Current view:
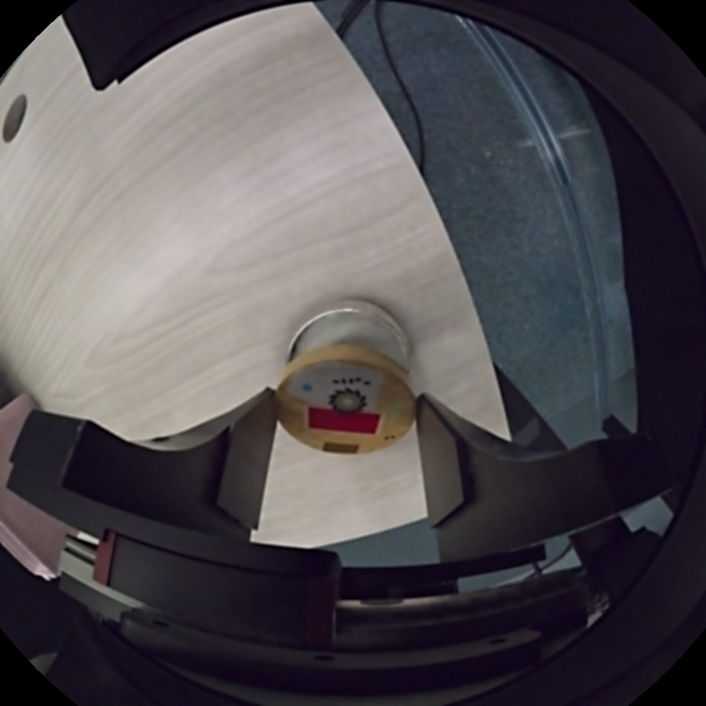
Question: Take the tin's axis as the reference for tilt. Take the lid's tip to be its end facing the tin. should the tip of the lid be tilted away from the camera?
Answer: yes
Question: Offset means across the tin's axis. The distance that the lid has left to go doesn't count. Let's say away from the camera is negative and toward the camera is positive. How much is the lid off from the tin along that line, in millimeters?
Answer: -9.8 mm
